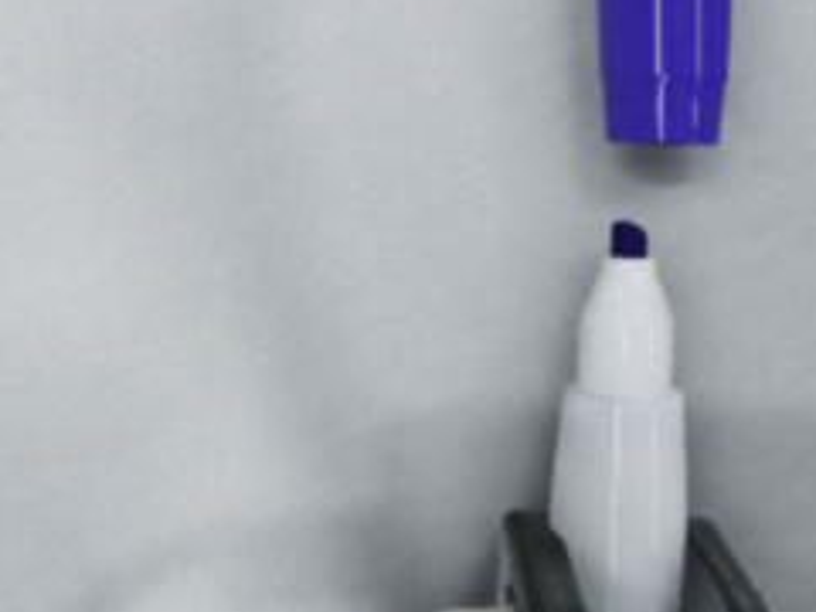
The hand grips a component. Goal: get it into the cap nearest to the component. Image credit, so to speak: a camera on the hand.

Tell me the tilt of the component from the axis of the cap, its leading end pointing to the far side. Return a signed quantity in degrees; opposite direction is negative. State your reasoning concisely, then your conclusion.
If it were straight, the component would be seen about 93° from end-on
It's seen about 92° from end-on
Its tail end leans 93 - 92 = 1° to the near side, so its leading end points to the far side
Answer: 1
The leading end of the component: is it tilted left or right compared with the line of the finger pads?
left
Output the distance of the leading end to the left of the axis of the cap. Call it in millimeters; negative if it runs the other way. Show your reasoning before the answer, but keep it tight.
Leading end at (626, 220), cap at (662, 144)
Gap along the axis ≈ 9.7 mm
Pushed straight in, it lands at (628, 143)
Its miss has a component of 34.0 px left
Scale that way ≈ 7.96 px/mm
Offset = 34.0 / 7.96 = 4.3 mm
Answer: 4.3
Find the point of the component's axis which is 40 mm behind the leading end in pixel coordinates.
(613, 528)
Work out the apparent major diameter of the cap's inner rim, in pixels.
100 px
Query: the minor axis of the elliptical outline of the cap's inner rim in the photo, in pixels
2 px
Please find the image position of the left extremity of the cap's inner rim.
(612, 143)
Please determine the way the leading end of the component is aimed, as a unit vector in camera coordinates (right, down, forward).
[0.02, -0.99, -0.14]
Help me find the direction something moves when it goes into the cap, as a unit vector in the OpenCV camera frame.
[0.01, -0.99, -0.14]
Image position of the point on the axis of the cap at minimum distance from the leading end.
(660, 221)
